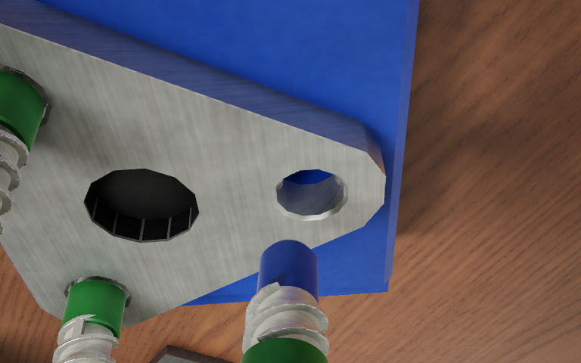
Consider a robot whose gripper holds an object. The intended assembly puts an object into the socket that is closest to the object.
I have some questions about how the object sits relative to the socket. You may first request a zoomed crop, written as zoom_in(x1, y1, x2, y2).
zoom_in(120, 3, 480, 363)
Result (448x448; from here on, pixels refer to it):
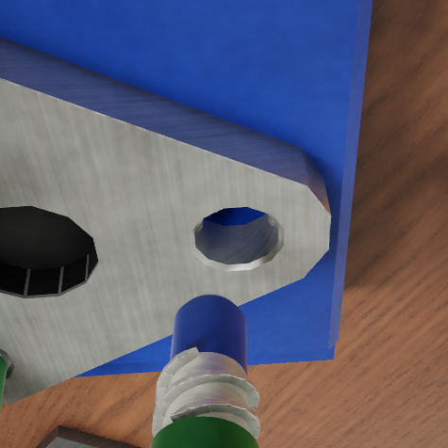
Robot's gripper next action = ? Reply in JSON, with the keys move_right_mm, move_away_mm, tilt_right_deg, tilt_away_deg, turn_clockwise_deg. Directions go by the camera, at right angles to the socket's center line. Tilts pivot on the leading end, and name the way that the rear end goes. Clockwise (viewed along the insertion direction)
{"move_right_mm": 7.5, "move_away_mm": 4.5, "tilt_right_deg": 3, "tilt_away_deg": 14, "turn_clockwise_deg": 0}
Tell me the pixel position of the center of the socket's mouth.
[237, 240]
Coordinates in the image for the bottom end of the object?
[210, 316]
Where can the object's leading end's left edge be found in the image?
[178, 317]
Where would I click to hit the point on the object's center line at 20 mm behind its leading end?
[207, 380]
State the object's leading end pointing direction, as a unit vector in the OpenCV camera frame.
[0.02, -0.54, 0.84]
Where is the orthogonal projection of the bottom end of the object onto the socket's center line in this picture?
[244, 326]
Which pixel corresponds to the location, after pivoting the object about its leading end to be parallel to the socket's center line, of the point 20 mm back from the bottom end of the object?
[214, 395]
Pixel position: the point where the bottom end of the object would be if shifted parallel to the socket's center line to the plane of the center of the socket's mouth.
[205, 230]
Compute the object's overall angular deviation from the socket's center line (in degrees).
14
